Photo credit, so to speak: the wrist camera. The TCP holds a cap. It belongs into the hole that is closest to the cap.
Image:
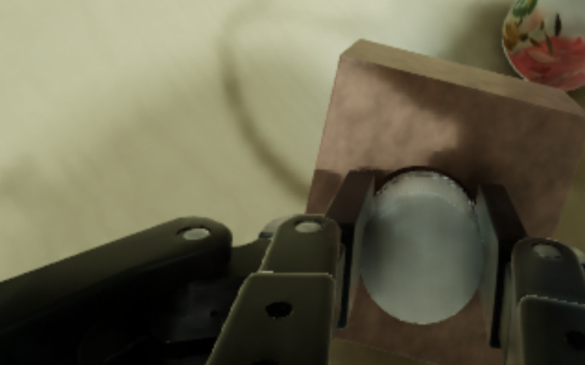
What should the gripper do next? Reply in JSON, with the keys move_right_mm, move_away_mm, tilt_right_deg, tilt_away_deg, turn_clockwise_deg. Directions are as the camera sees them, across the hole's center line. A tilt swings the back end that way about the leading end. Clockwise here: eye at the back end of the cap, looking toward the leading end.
{"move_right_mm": -0.5, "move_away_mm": 0.0, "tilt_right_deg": -1, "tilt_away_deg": 17, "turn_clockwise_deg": 0}
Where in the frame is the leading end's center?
[421, 229]
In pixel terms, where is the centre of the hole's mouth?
[420, 218]
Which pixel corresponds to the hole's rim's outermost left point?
[365, 213]
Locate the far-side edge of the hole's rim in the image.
[416, 268]
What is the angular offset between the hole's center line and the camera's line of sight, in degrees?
31°
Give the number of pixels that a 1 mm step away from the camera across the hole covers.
3.1
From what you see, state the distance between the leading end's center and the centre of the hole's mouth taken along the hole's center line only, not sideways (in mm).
5.6 mm
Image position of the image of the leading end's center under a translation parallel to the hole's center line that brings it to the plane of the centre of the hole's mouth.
[422, 218]
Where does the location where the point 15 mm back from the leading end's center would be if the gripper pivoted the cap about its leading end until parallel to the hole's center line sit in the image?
[419, 263]
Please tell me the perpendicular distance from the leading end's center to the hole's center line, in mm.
0.5 mm
